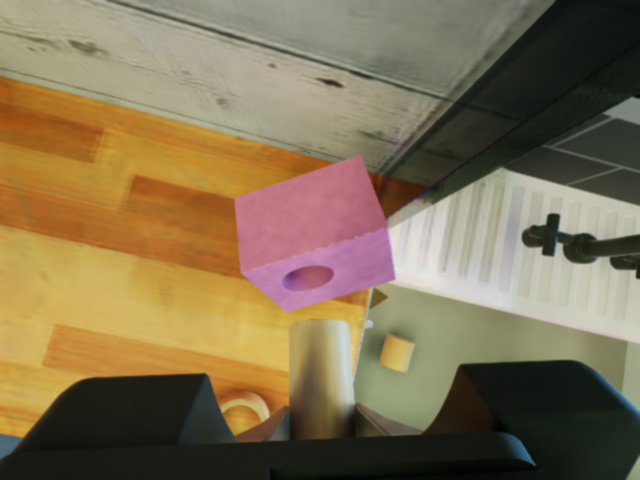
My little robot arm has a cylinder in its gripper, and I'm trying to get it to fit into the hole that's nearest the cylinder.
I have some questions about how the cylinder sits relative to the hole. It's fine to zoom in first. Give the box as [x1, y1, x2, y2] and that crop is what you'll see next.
[160, 190, 450, 480]
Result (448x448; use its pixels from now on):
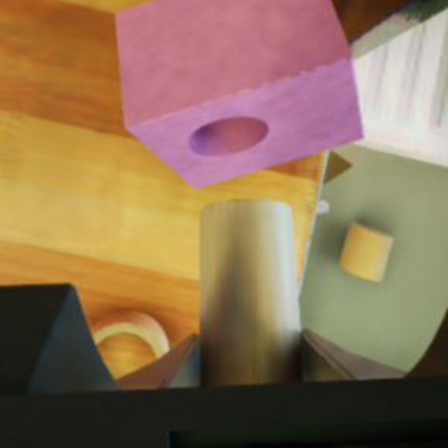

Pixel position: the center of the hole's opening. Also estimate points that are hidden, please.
(228, 137)

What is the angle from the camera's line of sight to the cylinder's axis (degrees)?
78°

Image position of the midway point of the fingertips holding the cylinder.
(246, 344)

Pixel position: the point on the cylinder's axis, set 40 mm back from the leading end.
(250, 351)

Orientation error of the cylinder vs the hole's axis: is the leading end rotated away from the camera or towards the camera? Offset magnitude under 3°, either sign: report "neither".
Towards

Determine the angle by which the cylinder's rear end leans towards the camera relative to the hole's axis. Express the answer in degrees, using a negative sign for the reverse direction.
-6

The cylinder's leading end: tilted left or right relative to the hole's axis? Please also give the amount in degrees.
Right, 10°

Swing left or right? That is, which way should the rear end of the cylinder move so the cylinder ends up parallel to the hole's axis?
Right

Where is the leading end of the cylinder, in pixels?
(245, 208)

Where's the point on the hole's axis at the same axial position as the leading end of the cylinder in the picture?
(245, 219)

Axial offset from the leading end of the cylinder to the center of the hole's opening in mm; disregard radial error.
31 mm

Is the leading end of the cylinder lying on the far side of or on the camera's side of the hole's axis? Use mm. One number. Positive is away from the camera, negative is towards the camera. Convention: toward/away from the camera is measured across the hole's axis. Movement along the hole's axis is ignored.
-12

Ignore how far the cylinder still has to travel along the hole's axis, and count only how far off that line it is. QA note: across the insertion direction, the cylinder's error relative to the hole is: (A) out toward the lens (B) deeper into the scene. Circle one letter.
A

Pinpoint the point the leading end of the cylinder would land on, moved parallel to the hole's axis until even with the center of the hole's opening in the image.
(227, 122)

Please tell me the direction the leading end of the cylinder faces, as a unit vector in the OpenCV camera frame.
[-0.04, -0.90, 0.44]
